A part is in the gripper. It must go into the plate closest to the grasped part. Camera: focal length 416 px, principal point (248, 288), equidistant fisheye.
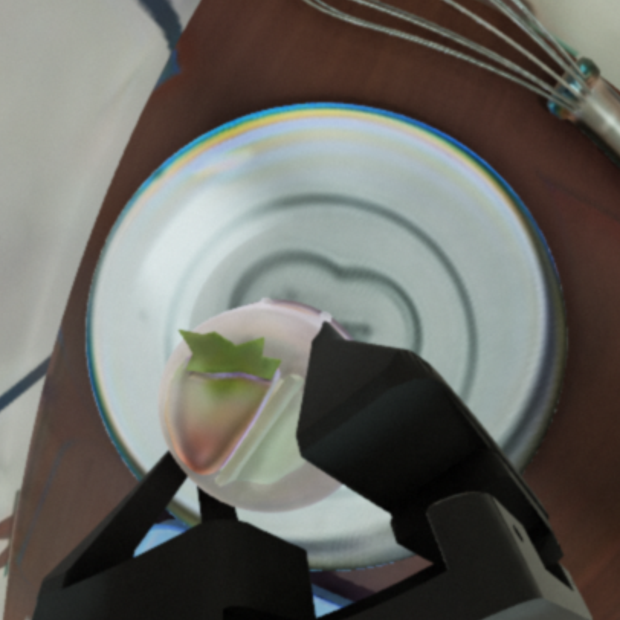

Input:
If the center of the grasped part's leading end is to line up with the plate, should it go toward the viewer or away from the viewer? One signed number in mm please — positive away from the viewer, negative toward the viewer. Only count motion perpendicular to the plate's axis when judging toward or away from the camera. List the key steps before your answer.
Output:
Leading end at (278, 389), plate at (316, 378)
Gap along the axis ≈ 7.1 mm
Pushed straight in, it lands at (281, 382)
Its miss has a component of 15.5 px away from the viewer
Scale that way ≈ 2.46 px/mm
Offset = 15.5 / 2.46 = 6.3 mm
Answer: -6.3

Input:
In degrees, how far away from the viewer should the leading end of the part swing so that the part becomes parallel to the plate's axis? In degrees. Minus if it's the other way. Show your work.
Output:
Leading end at (278, 389)
30 mm back along its center line: (257, 421)
If it were straight, that would be at (261, 424)
The difference has a component of 1.9 px toward the viewer
At about 2.9 px/mm, that's 1.9 / 2.9 = 0.7 mm
Its back end leans asin(0.7 / 30) = 1° that way, so its leading end points away from the viewer
Answer: -1

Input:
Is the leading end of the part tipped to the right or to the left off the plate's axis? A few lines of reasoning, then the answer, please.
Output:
Leading end at (278, 389)
30 mm back along its center line: (257, 421)
If it were straight, that would be at (261, 424)
The difference has a component of 4.8 px to the left
At about 3.33 px/mm, that's 4.8 / 3.33 = 1.4 mm
Its back end leans asin(1.4 / 30) = 3° that way, so its leading end points to the right
Answer: right
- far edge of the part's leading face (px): (251, 461)
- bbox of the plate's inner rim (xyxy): [90, 109, 562, 567]
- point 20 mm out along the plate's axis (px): (311, 398)
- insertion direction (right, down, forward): [0.24, -0.13, 0.96]
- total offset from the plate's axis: 13.4 mm
